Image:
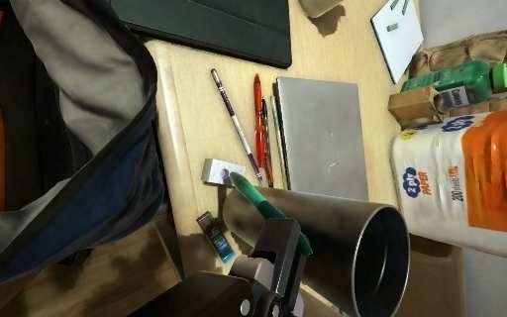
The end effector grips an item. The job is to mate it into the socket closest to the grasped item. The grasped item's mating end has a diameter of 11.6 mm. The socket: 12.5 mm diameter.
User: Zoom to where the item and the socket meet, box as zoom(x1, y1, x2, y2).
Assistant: zoom(190, 130, 290, 230)
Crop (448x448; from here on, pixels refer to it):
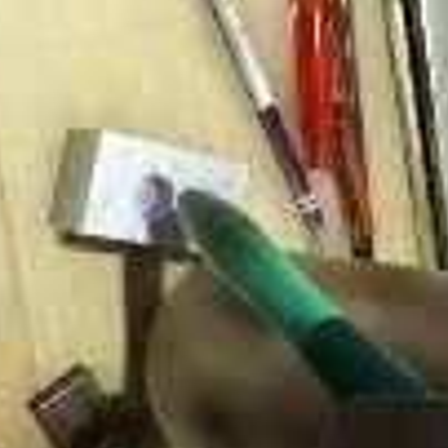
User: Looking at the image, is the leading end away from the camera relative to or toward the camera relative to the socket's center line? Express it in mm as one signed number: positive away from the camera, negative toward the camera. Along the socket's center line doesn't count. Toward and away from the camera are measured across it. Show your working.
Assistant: Leading end at [189, 199], socket at [154, 196]
Gap along the axis ≈ 21.1 mm
Pushed straight in, it lands at [155, 195]
Its miss has a component of 0.4 px away from the camera
Scale that way ≈ 3.29 px/mm
Offset = 0.4 / 3.29 = 0.1 mm
=> 0.1
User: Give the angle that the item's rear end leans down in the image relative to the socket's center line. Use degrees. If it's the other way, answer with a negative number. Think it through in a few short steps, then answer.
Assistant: Leading end at [189, 199]
50 mm back along its center line: [255, 266]
If it were straight, that would be at [296, 211]
The difference has a component of 59.7 px down in the image
At about 4.82 px/mm, that's 59.7 / 4.82 = 12.4 mm
Its rear end leans asin(12.4 / 50) = 14° that way, so its leading end points up in the image
=> 14
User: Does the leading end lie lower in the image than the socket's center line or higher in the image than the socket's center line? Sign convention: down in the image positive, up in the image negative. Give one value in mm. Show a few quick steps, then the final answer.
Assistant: Leading end at [189, 199], socket at [154, 196]
Gap along the axis ≈ 21.1 mm
Pushed straight in, it lands at [155, 195]
Its miss has a component of 1.3 px up in the image
Scale that way ≈ 3.61 px/mm
Offset = 1.3 / 3.61 = 0.4 mm
=> -0.4
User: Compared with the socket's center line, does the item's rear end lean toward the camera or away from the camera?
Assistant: toward
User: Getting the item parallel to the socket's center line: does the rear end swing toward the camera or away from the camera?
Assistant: away
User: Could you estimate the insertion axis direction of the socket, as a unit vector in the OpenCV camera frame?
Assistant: [-0.54, 0.02, 0.84]
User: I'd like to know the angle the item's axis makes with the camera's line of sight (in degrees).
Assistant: 23
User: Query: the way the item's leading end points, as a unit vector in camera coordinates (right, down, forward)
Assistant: [-0.37, -0.21, 0.91]
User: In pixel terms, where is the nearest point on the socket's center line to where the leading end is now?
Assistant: [188, 200]
